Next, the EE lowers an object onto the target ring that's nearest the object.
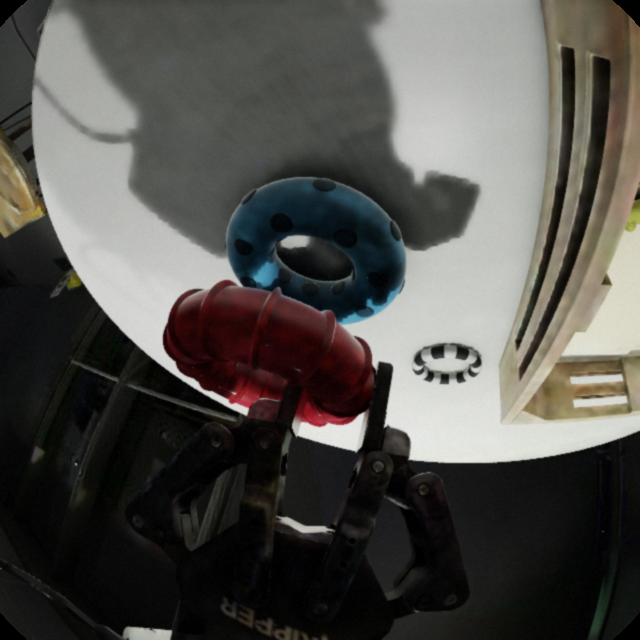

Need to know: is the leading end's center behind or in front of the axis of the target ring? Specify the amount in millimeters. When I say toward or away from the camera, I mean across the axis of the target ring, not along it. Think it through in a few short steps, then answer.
Leading end at (276, 339), target ring at (306, 282)
Gap along the axis ≈ 31.0 mm
Pushed straight on, it lands at (294, 289)
Its miss has a component of 10.5 px away from the viewer
Scale that way ≈ 1.18 px/mm
Offset = 10.5 / 1.18 = 8.9 mm
Final answer: 8.9 mm behind
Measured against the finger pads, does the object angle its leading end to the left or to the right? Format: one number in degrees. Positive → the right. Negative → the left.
0
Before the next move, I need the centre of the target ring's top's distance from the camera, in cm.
15.1 cm
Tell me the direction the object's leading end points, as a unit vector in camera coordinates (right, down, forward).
[0.24, -0.81, 0.54]
